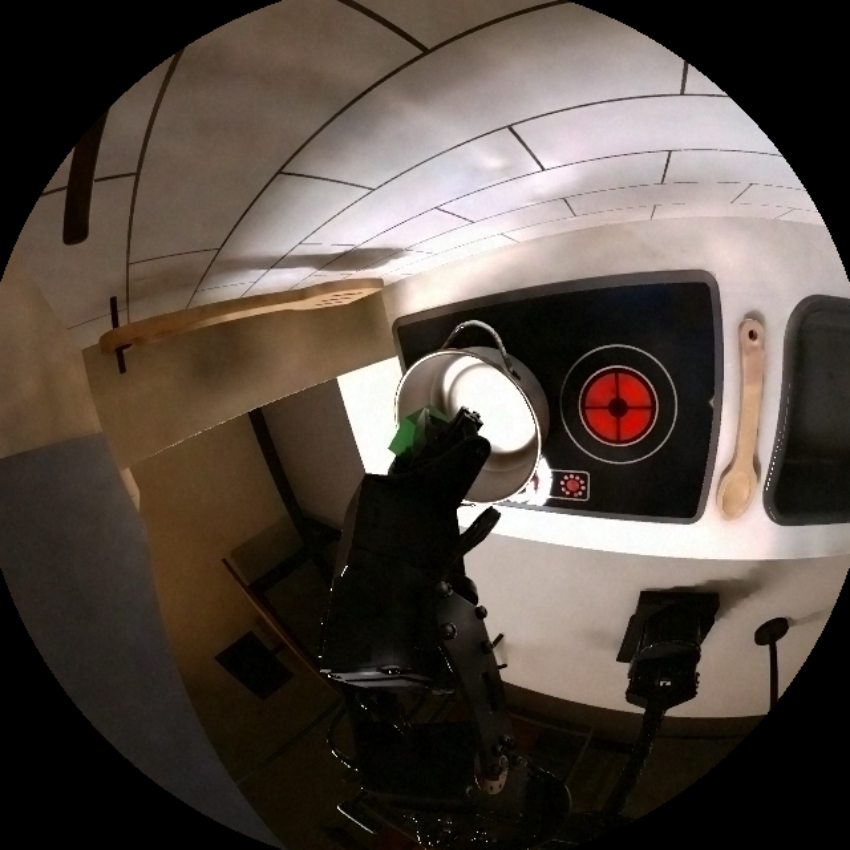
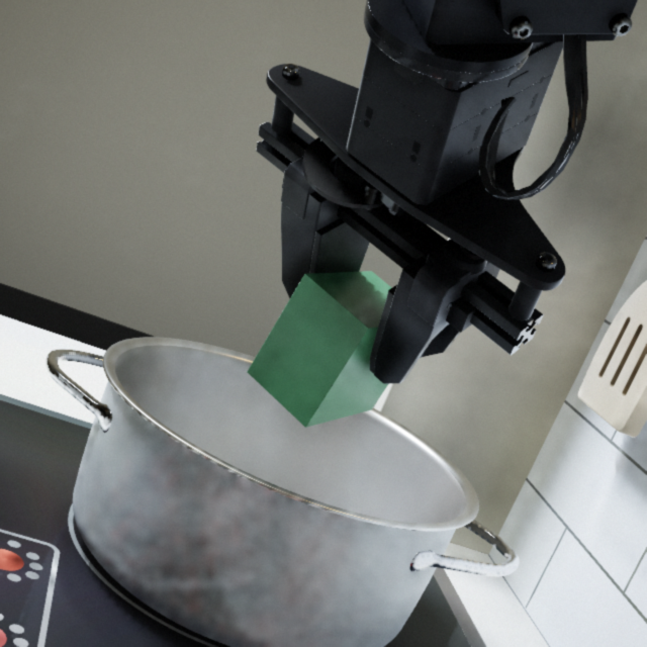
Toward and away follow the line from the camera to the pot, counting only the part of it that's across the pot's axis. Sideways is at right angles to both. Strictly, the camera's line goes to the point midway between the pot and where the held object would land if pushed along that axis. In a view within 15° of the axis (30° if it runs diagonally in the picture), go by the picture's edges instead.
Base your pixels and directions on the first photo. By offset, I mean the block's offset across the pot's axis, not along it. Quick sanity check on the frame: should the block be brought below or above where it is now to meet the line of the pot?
Below
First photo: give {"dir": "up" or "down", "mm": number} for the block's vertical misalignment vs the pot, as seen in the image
{"dir": "up", "mm": 6.7}
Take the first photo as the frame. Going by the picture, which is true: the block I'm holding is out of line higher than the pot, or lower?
higher
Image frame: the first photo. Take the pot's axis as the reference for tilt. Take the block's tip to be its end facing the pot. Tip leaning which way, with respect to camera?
Away from the camera.
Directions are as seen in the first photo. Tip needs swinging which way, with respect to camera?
Toward the camera.
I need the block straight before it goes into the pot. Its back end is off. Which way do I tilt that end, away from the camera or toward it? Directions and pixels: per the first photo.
Away from the camera.
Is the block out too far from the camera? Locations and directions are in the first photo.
Yes
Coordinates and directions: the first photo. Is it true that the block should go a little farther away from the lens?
No
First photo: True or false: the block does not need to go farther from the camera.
True
